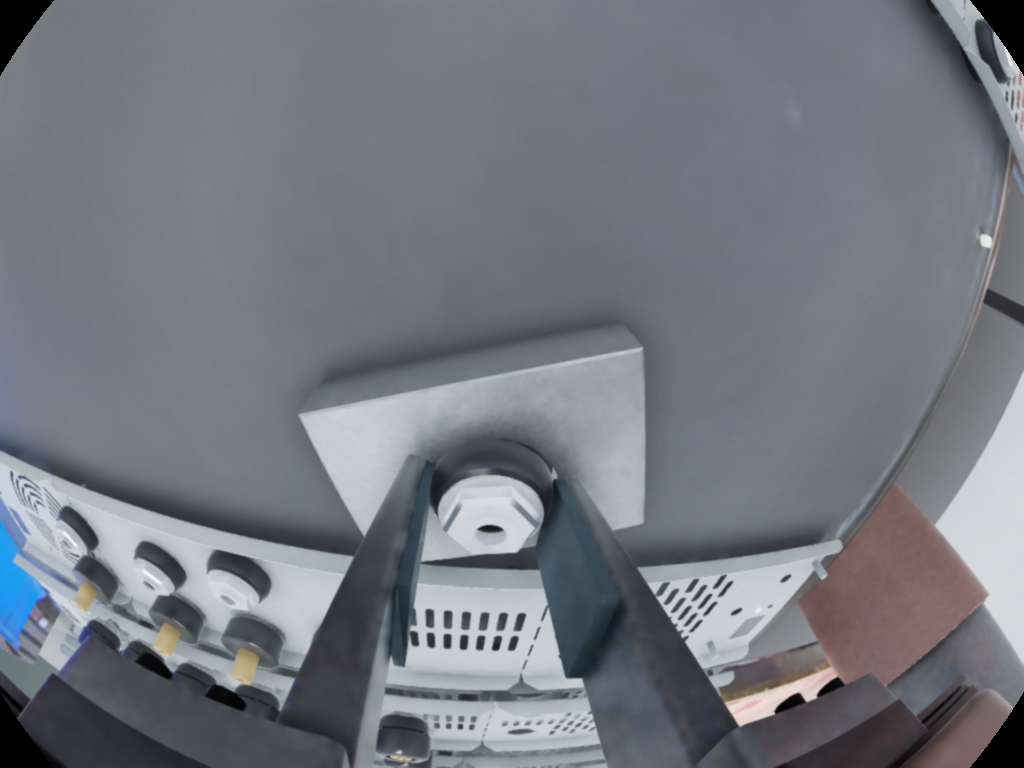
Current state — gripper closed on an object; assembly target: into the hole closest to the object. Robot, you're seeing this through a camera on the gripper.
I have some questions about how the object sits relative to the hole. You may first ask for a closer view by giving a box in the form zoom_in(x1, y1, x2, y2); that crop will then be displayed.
zoom_in(290, 300, 580, 590)
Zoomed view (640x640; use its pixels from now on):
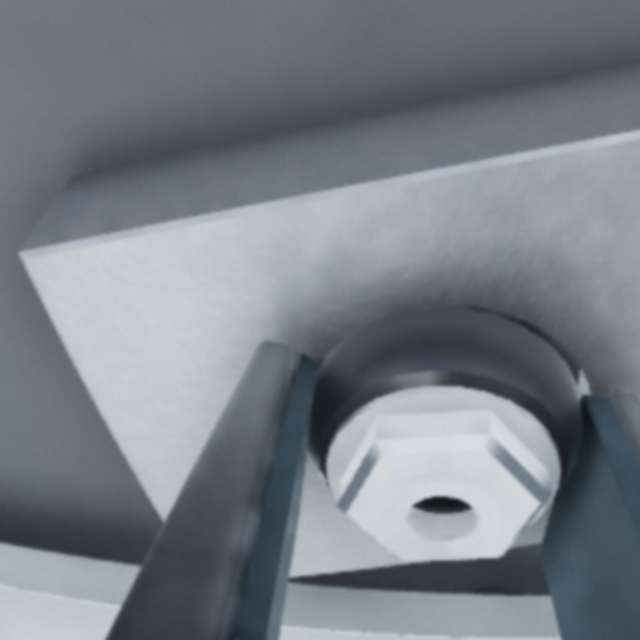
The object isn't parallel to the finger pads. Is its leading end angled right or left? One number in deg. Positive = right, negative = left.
1
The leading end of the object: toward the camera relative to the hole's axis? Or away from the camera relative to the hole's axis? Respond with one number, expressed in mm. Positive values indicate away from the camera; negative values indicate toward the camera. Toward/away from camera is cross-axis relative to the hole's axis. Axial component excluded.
-4.8
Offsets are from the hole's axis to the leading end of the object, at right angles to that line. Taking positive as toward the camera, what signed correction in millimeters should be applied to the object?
-4.8 mm
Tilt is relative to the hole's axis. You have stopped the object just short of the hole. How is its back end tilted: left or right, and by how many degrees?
Left, 2°
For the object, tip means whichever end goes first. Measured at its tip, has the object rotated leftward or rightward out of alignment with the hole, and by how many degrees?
Rightward, 2°
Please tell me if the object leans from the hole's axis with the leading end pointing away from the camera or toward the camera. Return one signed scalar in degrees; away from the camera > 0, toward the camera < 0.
-1
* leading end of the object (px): (444,414)
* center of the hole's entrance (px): (449,421)
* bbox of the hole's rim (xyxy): [306, 306, 592, 515]
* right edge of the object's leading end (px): (579,412)
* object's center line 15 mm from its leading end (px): (442,518)
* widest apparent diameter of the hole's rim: 285 px
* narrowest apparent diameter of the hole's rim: 209 px
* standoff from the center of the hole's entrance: 4.0 mm
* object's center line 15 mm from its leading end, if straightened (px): (448,516)
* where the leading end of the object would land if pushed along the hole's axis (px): (444,391)
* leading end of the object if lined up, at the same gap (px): (450,445)
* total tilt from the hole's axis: 3°
